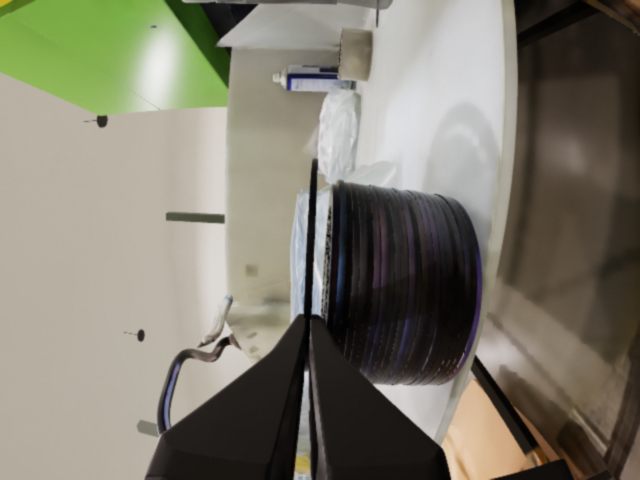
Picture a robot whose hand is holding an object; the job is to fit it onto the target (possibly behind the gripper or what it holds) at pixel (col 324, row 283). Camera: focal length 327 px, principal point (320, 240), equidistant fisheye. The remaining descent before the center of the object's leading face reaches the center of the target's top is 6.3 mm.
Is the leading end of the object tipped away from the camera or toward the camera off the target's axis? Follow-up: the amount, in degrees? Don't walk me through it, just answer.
0°
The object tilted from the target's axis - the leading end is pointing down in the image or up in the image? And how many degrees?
up, 1°
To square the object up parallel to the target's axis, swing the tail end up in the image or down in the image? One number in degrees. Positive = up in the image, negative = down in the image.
1
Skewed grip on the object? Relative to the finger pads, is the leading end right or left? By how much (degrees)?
Can't tell exactly from this view: probably between 80° right and 126° right. A closer look or another angle would help.
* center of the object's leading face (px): (313, 265)
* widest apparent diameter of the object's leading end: 213 px
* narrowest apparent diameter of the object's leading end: 2 px
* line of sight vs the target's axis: 88°
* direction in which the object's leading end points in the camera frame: [1.00, 0.04, 0.01]
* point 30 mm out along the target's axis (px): (266, 279)
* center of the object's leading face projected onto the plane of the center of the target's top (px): (326, 265)
